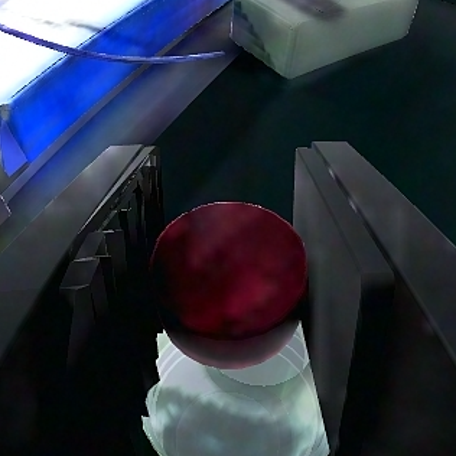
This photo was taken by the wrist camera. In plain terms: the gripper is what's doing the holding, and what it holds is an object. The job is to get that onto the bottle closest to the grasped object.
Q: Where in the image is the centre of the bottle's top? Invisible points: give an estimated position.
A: (260, 330)
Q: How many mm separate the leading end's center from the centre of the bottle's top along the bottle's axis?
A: 7.1 mm
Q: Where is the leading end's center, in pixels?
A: (230, 303)
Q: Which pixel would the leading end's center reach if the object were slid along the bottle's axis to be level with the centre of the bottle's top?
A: (228, 320)
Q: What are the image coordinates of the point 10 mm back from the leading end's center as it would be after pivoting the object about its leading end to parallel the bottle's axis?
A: (233, 275)
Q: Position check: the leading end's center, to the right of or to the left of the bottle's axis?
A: Left
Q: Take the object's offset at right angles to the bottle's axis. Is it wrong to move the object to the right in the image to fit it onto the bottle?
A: No
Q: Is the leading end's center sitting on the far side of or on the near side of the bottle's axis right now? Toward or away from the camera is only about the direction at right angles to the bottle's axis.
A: Far side
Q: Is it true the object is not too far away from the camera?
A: No
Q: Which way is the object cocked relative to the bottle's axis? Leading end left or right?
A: Right
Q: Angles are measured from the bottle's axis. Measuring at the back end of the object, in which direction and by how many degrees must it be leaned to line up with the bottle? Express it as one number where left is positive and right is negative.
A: -4°
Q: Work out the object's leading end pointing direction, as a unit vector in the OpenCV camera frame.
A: [-0.05, 0.57, 0.82]
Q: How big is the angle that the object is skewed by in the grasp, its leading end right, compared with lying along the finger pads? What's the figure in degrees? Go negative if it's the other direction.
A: 0
